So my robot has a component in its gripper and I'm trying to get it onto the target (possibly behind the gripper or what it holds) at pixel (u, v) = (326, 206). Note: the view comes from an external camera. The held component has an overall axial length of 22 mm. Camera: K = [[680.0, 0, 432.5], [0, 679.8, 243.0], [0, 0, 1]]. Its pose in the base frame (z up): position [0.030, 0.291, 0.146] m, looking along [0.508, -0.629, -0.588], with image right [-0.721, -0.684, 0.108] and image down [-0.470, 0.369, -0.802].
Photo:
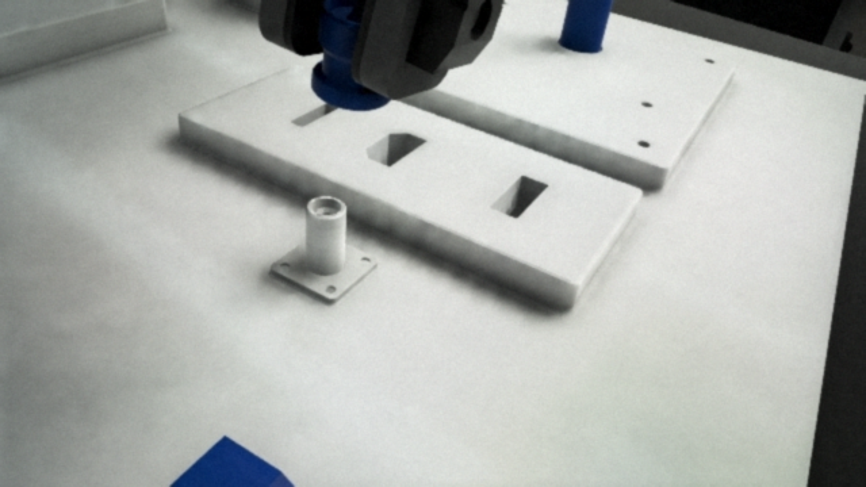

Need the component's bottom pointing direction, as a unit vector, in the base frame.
[0.10, 0.01, -1.00]

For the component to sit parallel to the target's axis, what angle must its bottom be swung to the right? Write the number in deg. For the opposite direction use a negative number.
4

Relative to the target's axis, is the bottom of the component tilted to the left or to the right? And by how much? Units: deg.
Left, 4°

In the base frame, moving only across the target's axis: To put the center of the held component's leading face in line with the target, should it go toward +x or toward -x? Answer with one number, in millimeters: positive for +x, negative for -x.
7.5

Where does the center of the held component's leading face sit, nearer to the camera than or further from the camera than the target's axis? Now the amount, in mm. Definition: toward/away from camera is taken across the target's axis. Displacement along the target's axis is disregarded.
Nearer, 6.3 mm

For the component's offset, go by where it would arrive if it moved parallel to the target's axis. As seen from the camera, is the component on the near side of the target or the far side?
near

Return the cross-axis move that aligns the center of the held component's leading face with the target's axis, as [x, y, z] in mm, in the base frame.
[7.5, -1.0, 0.0]
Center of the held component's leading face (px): x=351, y=91
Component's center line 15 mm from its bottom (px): x=362, y=7
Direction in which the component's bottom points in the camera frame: [-0.19, 0.76, 0.63]
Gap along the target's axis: 28.5 mm
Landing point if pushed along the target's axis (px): x=346, y=224
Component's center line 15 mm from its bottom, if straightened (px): x=355, y=5
